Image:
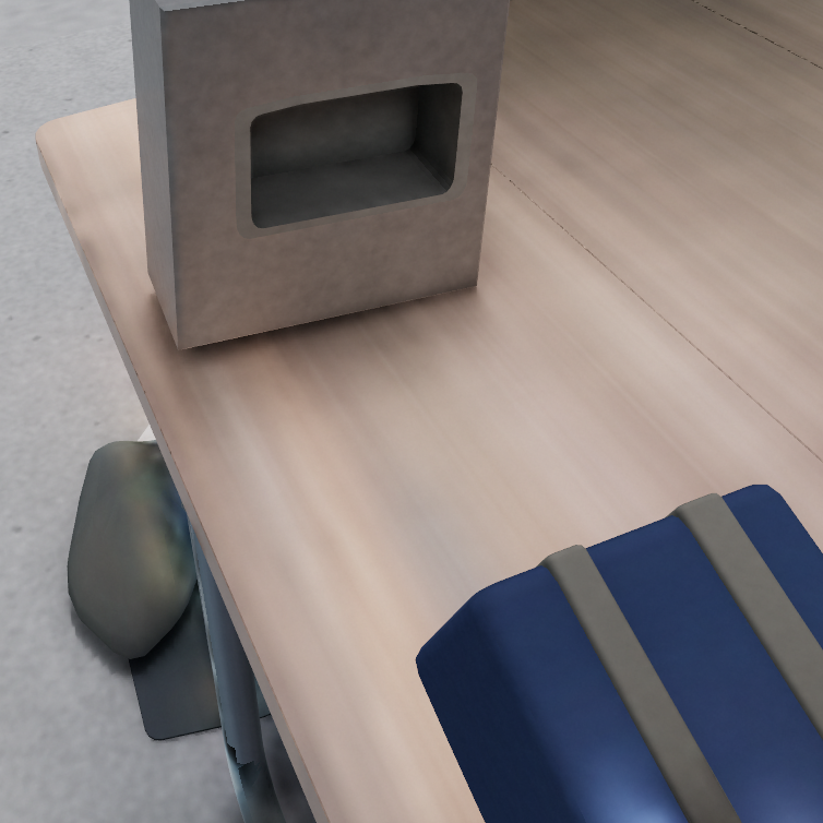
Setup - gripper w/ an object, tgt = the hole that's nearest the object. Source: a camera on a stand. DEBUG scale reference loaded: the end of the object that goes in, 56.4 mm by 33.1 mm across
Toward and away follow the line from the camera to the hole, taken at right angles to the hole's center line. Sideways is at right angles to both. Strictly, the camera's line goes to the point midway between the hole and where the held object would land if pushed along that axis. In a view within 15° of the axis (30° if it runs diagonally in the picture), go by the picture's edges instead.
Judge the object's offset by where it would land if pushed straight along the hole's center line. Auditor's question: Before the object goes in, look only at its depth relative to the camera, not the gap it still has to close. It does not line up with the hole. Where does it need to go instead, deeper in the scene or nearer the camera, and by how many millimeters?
Deeper in the scene, 18.4 mm
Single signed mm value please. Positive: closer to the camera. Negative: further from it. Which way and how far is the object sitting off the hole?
18.4
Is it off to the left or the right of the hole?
left
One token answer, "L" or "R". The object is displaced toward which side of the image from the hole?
L
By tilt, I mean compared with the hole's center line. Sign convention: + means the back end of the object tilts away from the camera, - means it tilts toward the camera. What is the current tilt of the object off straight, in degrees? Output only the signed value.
+21
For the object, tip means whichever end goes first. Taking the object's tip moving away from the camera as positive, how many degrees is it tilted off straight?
-21°
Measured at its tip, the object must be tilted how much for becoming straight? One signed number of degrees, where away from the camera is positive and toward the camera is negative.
+21°
